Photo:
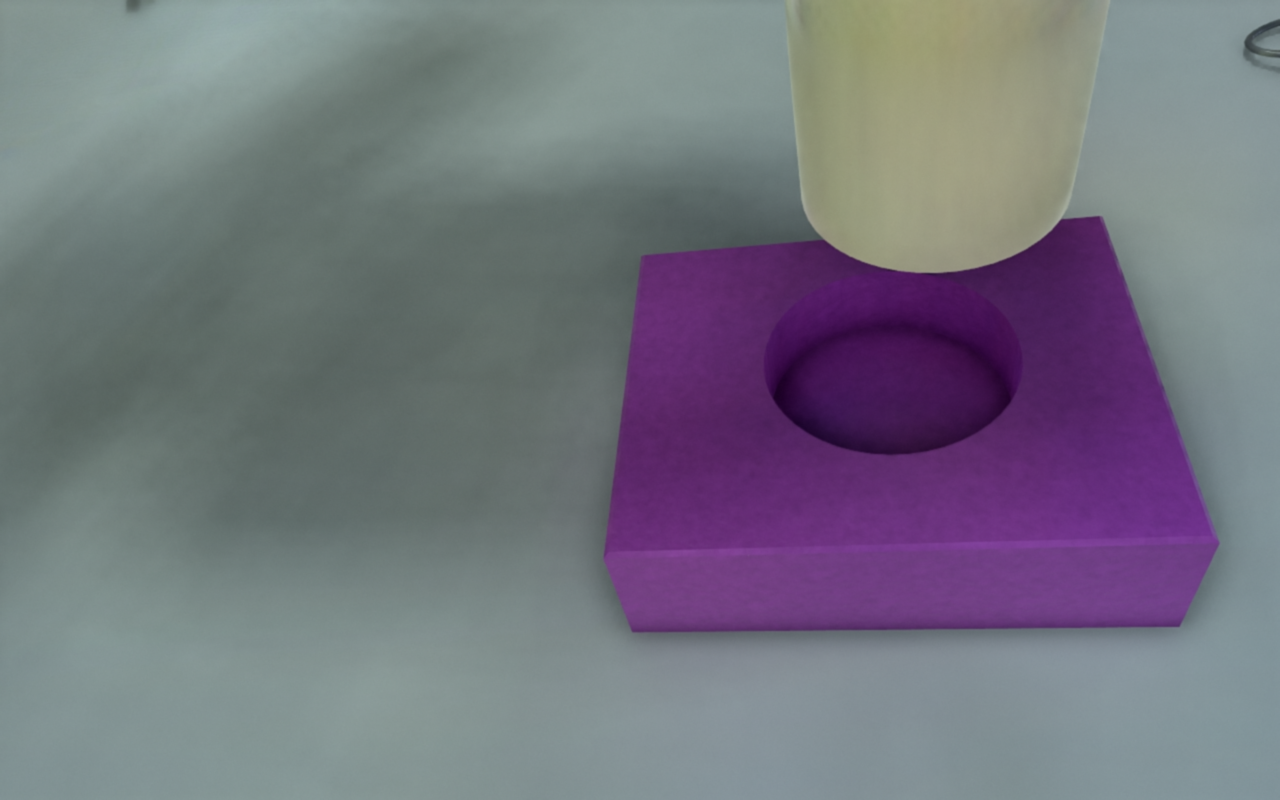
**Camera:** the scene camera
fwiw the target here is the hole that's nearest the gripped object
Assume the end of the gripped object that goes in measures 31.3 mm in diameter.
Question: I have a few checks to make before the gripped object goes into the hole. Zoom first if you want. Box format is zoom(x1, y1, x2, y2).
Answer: zoom(560, 0, 1280, 720)
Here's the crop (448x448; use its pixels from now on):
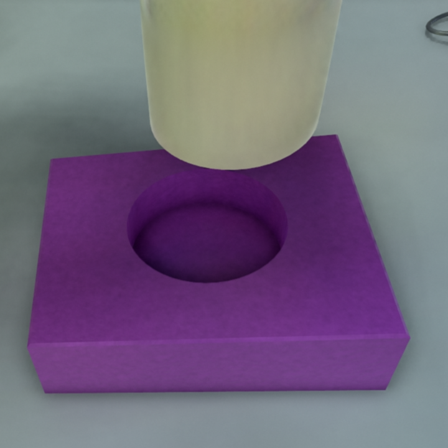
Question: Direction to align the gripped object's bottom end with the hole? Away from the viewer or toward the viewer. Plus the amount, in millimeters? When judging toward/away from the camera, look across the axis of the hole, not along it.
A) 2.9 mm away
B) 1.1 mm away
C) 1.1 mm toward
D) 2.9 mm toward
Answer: D
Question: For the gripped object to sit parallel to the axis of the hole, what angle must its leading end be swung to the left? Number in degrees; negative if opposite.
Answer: 0
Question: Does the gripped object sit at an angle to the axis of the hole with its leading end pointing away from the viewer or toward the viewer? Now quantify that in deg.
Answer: 0°
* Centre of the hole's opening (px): (204, 221)
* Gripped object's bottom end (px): (231, 125)
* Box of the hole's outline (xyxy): [126, 168, 287, 282]
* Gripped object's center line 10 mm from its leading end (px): (233, 81)
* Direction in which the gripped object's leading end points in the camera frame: [0.18, 0.65, 0.74]
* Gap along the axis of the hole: 24.4 mm
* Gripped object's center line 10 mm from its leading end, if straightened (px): (233, 81)
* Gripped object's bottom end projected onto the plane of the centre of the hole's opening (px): (226, 212)
